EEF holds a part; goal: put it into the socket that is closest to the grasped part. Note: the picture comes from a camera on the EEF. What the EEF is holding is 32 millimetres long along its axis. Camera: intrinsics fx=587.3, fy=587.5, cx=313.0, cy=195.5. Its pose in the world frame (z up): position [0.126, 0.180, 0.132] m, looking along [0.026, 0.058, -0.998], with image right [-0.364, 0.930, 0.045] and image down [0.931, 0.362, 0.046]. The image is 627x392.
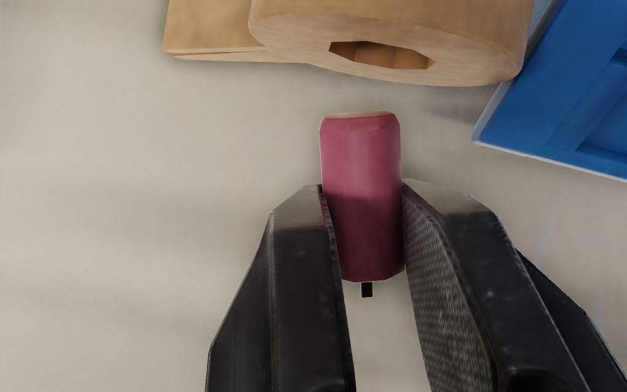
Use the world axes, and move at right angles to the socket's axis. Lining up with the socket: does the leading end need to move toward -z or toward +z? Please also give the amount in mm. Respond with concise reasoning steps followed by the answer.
Move to the right ≈ 2.0 mm, along [-0.20, 0.97, 0.11]
Move away from the viewer ≈ -6.9 mm, along [-0.02, 0.11, -0.99]
z: 2.0 × 0.11 + -6.9 × -0.99 = 7.1 mm
Final answer: 7.1 mm +z

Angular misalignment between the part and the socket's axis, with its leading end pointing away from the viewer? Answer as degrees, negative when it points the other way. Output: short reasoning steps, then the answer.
If it were straight, the part would be seen about 84° from end-on
It's seen about 95° from end-on
Its back end leans 95 - 84 = 11° away from the viewer, so its leading end points toward the viewer
Final answer: -11

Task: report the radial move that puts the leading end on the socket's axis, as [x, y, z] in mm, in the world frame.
[-0.2, 1.2, 7.1]

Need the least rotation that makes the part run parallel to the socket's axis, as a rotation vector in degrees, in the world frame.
[2, -9, -14]

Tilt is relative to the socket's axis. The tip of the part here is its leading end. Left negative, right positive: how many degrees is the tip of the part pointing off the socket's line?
-13°

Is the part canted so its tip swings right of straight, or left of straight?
Left

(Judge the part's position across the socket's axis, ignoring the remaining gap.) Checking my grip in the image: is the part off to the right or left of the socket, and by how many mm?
Left, 2.0 mm

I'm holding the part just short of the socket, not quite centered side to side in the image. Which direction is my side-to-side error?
Leftward.

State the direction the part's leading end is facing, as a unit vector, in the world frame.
[-0.89, -0.43, 0.16]

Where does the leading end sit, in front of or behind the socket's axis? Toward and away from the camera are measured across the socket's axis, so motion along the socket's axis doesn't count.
behind

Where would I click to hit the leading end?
(357, 114)

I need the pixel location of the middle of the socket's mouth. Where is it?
(380, 56)

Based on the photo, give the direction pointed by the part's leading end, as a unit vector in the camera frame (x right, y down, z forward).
[-0.07, -0.97, -0.21]

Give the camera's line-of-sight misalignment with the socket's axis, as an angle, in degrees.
78

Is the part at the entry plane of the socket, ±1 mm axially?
no

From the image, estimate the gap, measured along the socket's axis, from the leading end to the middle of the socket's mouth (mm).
8.5

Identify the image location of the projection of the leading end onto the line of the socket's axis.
(370, 111)

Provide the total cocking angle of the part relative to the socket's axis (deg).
17
